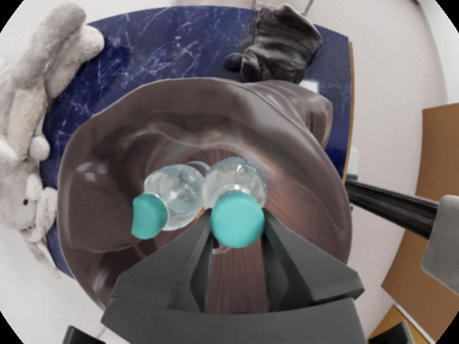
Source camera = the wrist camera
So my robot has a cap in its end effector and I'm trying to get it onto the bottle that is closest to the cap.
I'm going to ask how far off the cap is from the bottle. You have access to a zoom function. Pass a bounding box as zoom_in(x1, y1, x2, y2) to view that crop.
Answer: zoom_in(190, 150, 290, 250)
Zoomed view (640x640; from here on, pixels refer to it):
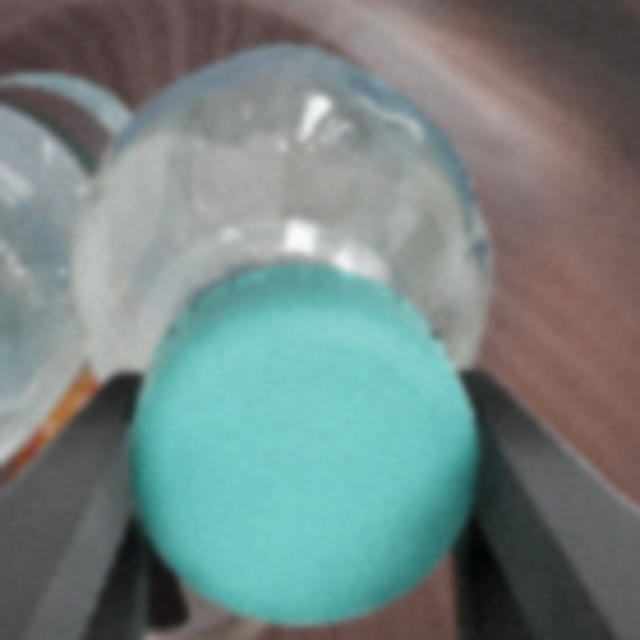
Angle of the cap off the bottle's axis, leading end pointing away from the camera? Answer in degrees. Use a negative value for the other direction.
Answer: 1
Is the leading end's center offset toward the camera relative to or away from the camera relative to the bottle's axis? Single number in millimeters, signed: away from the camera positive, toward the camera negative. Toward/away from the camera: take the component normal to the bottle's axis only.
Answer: 1.5
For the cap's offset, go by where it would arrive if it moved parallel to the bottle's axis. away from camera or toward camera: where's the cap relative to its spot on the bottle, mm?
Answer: away from camera, 1.5 mm
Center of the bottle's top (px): (277, 362)
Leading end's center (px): (300, 419)
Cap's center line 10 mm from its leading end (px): (303, 453)
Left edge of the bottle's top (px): (131, 361)
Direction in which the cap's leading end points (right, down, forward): [0.01, -0.08, 1.00]
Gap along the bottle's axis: 15.0 mm
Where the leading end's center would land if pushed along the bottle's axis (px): (299, 375)
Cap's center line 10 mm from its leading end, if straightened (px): (301, 454)
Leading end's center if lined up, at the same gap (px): (276, 404)
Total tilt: 1 deg
